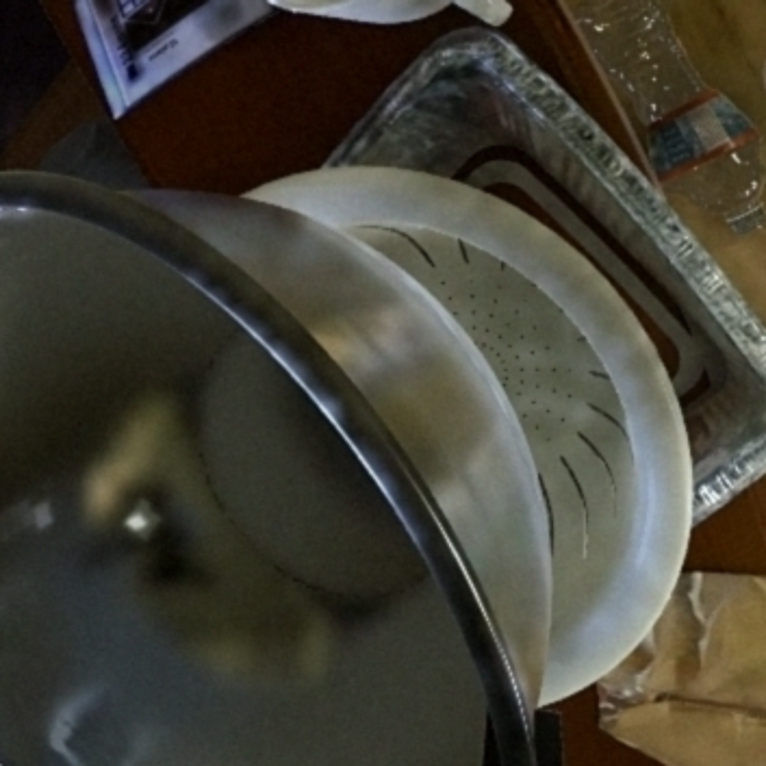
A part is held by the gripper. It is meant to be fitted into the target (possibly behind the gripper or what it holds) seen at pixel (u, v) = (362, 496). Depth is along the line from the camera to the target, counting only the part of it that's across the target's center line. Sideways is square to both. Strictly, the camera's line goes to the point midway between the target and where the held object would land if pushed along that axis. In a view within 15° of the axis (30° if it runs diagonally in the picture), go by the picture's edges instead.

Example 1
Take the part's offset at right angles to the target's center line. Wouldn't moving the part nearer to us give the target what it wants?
No

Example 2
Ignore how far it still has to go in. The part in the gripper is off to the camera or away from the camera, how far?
To the camera, 6 mm.

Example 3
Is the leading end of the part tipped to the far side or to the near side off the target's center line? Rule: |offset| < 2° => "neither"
neither

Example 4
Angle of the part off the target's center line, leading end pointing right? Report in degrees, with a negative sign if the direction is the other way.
4

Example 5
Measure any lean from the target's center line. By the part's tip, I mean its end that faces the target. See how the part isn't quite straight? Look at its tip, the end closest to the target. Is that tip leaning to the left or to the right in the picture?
Right

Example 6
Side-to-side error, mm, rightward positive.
-22 mm

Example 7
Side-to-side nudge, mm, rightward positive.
22 mm

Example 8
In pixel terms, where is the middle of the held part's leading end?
(321, 461)

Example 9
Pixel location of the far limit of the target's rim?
(240, 625)

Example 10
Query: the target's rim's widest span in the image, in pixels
574 px

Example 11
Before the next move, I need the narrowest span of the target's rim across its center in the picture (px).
471 px

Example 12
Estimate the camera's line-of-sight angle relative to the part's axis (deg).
40°

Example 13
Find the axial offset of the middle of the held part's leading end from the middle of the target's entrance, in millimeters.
8 mm

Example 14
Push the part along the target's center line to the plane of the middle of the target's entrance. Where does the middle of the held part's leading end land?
(331, 451)

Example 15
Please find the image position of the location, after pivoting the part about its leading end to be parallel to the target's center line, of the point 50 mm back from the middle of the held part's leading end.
(255, 528)

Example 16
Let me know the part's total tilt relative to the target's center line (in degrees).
4°

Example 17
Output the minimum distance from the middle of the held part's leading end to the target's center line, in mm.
23 mm
